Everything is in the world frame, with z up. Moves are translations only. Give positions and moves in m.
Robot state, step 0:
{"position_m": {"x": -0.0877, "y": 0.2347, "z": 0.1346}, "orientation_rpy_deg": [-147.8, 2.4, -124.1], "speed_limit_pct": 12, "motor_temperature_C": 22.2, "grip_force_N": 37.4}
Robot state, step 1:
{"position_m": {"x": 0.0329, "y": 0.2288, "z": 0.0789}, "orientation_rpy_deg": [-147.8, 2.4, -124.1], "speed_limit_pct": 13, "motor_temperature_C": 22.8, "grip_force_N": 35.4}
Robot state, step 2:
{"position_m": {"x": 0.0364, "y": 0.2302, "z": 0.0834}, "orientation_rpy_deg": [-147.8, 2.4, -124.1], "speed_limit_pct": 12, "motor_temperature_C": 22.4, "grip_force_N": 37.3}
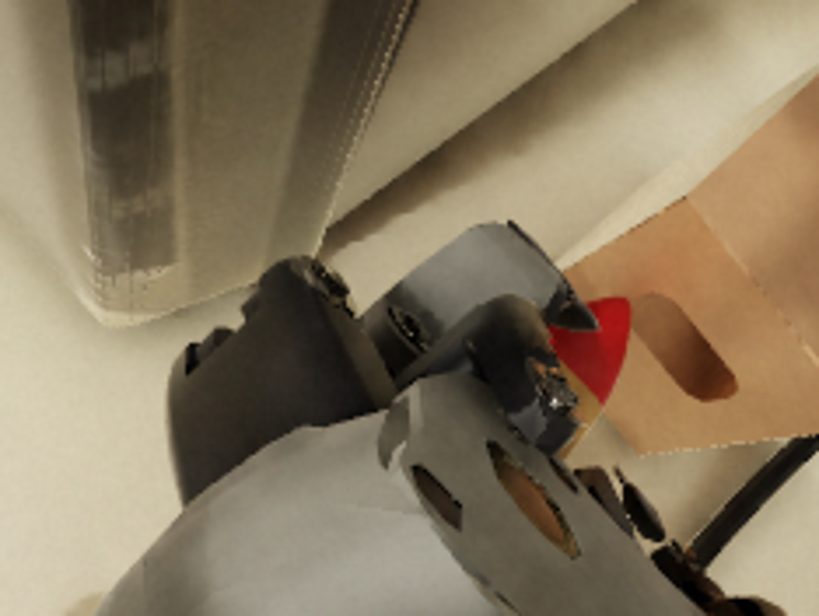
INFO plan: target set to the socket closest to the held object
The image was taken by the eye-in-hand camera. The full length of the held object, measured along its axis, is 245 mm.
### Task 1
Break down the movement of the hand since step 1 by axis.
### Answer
{"x": 0.0035, "y": 0.0014, "z": 0.0045}

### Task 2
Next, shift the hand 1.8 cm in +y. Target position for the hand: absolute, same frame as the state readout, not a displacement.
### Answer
{"x": 0.0364, "y": 0.2482, "z": 0.0834}
